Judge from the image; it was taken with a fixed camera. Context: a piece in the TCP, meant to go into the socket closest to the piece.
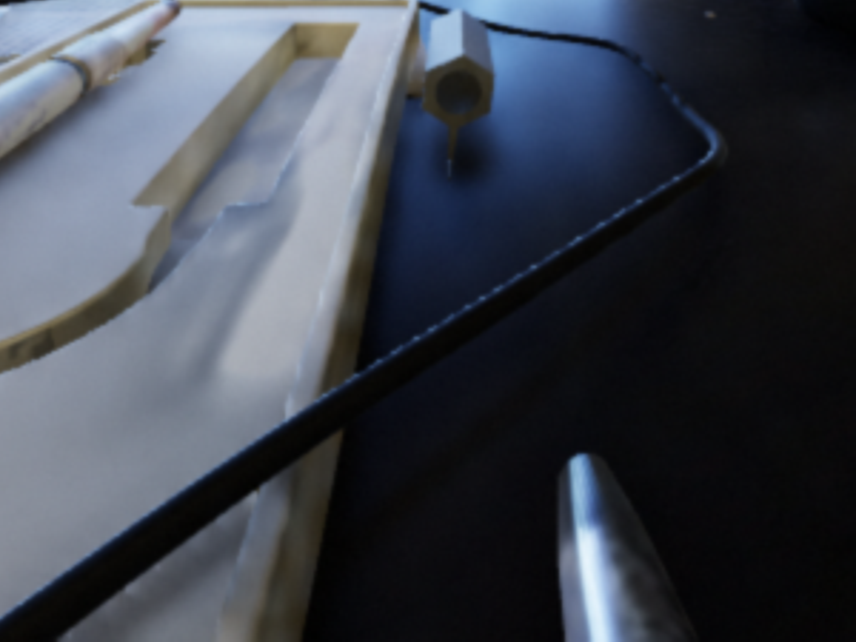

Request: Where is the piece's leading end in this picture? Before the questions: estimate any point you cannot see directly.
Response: [583, 477]
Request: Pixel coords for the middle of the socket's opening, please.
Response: [458, 92]
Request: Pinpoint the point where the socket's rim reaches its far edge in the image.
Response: [461, 114]
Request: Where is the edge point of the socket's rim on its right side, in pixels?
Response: [481, 89]
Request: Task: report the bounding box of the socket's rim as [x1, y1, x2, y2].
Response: [435, 70, 481, 114]
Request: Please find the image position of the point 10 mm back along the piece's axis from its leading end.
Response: [620, 613]
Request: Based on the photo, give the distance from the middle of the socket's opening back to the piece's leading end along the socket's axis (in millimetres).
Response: 95.4 mm
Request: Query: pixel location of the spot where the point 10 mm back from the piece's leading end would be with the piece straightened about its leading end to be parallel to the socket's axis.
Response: [613, 620]
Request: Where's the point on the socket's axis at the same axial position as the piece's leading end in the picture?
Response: [467, 527]
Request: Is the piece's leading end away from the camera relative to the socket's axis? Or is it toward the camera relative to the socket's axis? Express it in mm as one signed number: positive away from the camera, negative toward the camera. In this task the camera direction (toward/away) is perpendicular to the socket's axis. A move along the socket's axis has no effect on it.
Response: -1.9
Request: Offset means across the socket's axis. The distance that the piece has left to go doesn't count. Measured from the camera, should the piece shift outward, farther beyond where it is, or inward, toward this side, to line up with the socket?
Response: Outward
